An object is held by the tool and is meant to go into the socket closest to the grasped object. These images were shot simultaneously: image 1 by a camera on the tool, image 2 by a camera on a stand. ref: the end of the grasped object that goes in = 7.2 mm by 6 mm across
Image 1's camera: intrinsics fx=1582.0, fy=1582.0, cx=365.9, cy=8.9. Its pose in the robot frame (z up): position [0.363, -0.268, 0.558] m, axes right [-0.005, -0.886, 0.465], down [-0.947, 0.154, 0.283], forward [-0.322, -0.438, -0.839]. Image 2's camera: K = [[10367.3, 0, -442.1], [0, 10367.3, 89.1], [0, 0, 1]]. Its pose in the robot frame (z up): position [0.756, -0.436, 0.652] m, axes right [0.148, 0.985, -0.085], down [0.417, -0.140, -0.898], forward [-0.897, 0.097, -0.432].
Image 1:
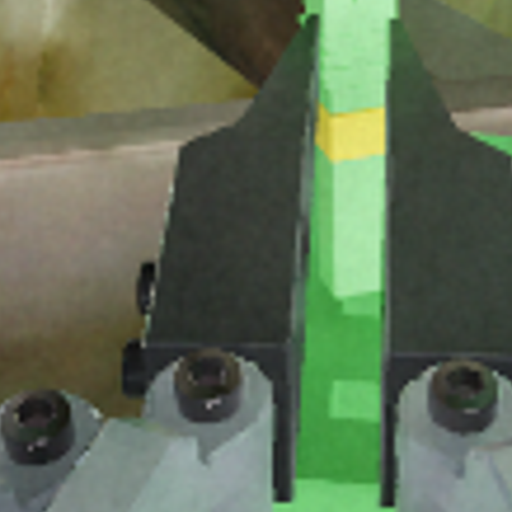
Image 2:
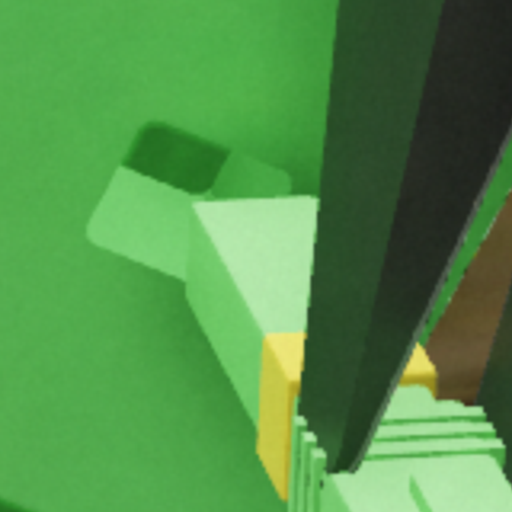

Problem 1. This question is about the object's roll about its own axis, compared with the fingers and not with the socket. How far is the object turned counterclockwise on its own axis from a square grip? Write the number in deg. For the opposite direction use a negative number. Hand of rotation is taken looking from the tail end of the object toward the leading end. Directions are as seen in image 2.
22.2
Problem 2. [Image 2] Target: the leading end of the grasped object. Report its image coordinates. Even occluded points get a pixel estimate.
[250, 246]
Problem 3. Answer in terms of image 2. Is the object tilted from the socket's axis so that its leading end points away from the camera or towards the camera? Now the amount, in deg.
away, 0.6°
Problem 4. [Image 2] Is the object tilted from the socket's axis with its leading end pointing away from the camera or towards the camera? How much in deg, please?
away, 0.6°
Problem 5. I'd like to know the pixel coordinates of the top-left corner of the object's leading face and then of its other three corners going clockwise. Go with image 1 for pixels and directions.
[318, 277], [371, 266], [389, 289], [335, 301]
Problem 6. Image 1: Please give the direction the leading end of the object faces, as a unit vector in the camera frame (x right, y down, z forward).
[0.01, 0.93, 0.35]
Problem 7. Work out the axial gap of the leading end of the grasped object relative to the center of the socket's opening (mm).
2.4 mm
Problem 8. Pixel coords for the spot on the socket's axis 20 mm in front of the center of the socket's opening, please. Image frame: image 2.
[234, 376]
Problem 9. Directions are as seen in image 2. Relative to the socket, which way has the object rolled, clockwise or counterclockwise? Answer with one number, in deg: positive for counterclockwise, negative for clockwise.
24.0
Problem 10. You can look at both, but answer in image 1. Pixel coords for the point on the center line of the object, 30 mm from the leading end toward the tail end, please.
[350, 61]
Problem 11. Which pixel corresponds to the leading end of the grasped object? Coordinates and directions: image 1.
[353, 283]
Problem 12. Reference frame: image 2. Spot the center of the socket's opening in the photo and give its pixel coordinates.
[189, 207]
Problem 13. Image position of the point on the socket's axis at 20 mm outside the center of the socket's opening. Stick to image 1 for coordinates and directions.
[390, 153]
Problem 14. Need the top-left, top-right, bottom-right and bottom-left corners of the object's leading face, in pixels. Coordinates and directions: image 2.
[187, 198], [318, 191], [313, 293], [182, 300]
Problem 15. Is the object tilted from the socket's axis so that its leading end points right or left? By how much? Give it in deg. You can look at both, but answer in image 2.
left, 6.2°
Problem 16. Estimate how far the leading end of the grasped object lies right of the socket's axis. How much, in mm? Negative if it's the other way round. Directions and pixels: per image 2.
2.6
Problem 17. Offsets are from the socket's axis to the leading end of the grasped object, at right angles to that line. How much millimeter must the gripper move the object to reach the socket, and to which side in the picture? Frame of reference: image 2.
2.6 mm to the left
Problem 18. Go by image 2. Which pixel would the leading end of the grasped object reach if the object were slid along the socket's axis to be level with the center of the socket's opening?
[245, 226]
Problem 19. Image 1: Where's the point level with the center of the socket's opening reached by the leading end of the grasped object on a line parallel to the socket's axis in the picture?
[352, 300]
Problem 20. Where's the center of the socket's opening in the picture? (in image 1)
[378, 302]
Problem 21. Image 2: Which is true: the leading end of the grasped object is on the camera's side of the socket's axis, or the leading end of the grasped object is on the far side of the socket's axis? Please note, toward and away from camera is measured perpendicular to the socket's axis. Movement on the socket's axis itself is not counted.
far side
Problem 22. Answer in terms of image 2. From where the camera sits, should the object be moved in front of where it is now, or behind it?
in front
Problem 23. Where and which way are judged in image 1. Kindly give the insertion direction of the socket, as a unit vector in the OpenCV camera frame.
[-0.07, 0.96, 0.28]
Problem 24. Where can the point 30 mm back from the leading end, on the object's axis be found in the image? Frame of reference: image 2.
[382, 482]
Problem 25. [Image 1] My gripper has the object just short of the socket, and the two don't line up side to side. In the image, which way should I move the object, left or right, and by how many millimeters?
Right, 3.3 mm
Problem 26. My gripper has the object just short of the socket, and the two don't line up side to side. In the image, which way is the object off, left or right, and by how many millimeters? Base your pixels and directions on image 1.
Left, 3.3 mm
